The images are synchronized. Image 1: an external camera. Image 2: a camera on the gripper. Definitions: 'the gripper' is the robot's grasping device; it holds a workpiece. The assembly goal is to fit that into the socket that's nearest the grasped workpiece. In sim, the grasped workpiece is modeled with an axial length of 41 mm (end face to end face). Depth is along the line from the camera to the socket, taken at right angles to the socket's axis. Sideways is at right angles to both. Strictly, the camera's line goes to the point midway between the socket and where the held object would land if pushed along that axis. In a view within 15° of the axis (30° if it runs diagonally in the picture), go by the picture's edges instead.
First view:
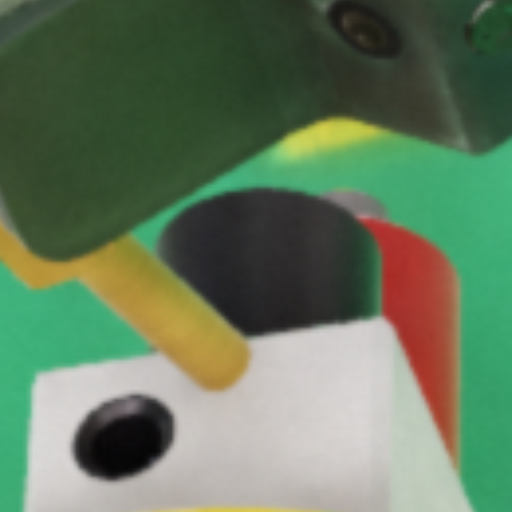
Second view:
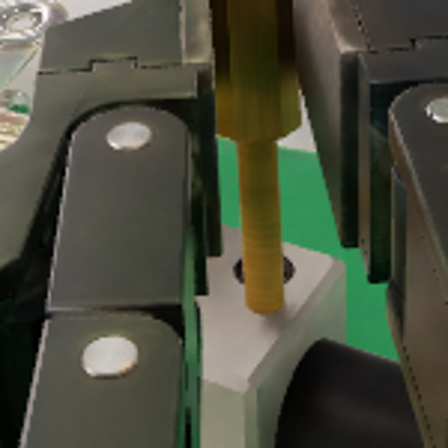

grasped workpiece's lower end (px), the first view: [226, 366]
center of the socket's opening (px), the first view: [123, 437]
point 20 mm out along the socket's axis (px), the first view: [39, 269]
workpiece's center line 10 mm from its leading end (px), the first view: [159, 305]
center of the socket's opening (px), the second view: [264, 270]
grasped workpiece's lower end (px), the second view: [265, 309]
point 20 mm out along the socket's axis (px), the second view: [260, 138]
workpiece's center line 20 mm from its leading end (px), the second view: [257, 153]
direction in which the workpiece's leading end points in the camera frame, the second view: [0.05, 0.99, 0.12]
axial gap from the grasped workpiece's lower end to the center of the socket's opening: 1.0 mm
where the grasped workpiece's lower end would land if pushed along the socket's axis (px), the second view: [265, 316]
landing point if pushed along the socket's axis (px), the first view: [230, 375]
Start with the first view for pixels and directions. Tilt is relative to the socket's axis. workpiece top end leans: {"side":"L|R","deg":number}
{"side":"L","deg":15}
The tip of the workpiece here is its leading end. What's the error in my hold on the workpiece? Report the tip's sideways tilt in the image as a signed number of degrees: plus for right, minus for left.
15°
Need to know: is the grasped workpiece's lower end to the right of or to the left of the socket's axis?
right
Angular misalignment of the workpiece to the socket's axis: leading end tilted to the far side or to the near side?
far side
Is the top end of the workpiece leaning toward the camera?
Yes
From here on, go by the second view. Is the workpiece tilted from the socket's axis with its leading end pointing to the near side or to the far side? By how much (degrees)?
15 deg to the near side
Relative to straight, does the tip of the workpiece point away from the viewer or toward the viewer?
toward
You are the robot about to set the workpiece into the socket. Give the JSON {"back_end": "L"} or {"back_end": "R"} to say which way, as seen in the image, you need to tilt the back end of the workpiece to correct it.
{"back_end": "R"}
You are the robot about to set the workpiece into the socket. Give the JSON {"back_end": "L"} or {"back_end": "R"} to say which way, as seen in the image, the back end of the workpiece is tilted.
{"back_end": "L"}
